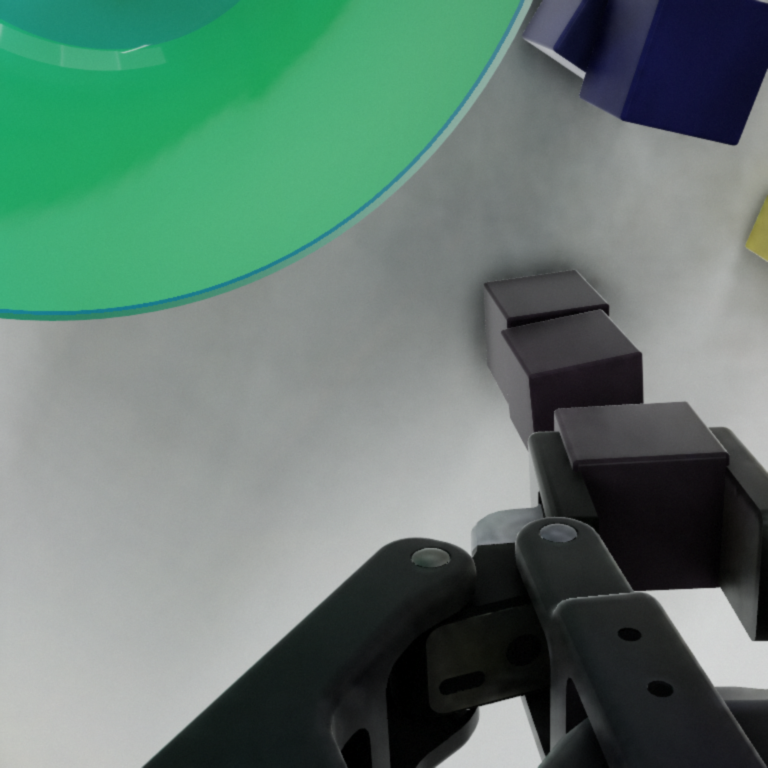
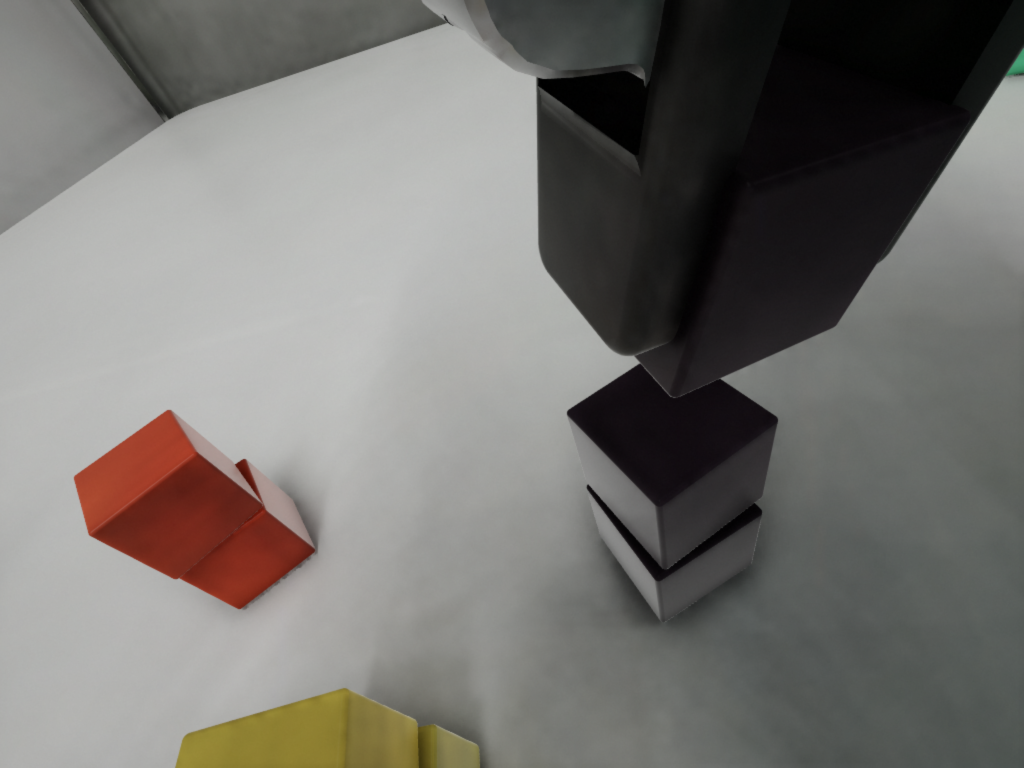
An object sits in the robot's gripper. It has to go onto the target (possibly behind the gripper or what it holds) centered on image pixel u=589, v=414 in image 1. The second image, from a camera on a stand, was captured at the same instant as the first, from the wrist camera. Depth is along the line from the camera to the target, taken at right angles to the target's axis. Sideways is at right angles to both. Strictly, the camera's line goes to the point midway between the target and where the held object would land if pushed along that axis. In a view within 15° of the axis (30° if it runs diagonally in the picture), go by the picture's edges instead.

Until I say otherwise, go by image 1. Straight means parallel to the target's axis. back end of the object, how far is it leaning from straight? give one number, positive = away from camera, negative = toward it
-13°
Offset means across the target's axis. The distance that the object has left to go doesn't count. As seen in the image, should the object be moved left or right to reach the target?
Right
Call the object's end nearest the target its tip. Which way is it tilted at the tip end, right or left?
right
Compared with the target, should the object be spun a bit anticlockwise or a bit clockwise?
anticlockwise
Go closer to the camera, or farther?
Farther.
